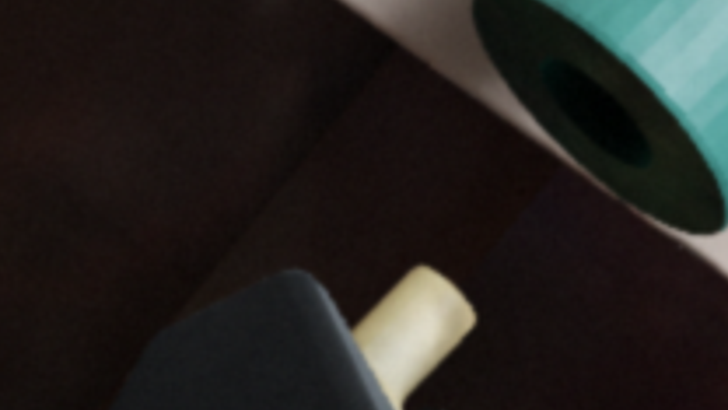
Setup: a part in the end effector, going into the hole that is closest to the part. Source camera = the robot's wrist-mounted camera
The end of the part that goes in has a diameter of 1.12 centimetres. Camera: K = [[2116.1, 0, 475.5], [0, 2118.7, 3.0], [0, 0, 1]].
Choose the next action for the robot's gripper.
Move the part 1.5 mm to the left and 4.0 mm nearer to the camera. Then slide it straight in.

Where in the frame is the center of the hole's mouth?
[595, 113]

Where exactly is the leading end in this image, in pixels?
[449, 291]

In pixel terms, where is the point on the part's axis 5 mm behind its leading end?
[405, 335]

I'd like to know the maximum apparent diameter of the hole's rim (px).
151 px

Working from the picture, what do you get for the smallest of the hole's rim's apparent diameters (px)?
47 px

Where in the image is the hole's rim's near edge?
[612, 95]

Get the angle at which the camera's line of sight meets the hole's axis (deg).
72°

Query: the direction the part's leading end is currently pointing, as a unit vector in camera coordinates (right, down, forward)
[0.68, -0.66, 0.33]

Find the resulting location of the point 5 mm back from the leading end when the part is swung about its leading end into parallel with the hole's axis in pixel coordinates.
[405, 336]

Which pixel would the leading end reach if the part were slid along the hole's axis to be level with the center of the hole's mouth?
[598, 137]

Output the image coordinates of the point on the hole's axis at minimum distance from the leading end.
[442, 269]

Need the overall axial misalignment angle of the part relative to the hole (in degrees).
1°
